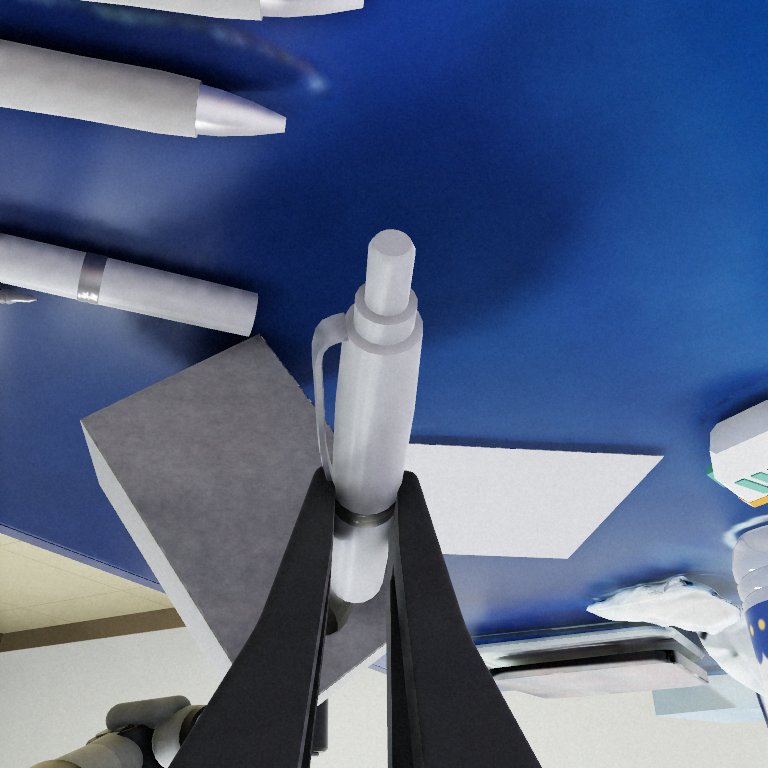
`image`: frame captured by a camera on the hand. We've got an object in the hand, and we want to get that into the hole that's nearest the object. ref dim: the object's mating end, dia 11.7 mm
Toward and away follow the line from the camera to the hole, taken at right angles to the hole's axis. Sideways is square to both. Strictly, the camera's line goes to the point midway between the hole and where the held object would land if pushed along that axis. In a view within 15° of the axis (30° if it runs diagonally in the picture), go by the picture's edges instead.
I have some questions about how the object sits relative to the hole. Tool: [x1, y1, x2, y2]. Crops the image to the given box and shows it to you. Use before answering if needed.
[260, 460, 460, 660]
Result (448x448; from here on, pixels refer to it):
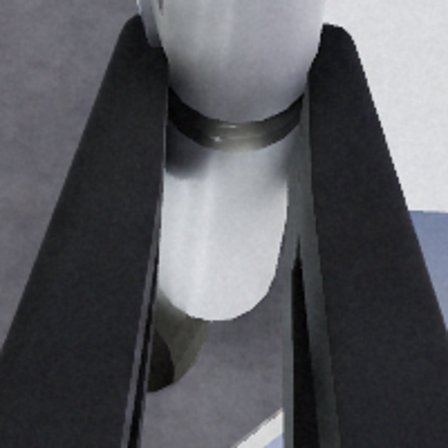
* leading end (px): (215, 261)
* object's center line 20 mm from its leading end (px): (223, 173)
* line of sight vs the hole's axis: 16°
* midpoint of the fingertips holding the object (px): (235, 52)

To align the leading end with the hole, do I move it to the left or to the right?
left

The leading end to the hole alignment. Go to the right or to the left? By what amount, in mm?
4.3 mm left
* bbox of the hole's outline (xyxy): [61, 247, 208, 393]
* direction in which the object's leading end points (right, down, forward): [-0.06, 0.58, 0.81]
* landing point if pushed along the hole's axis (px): (181, 319)

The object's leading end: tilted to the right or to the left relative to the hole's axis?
right

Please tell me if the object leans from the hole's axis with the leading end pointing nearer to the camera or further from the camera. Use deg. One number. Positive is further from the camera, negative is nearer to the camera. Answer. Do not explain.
-1
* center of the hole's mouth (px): (136, 318)

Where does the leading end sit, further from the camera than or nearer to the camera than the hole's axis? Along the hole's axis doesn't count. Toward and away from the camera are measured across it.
further

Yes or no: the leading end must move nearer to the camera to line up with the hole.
yes
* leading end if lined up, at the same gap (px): (164, 259)
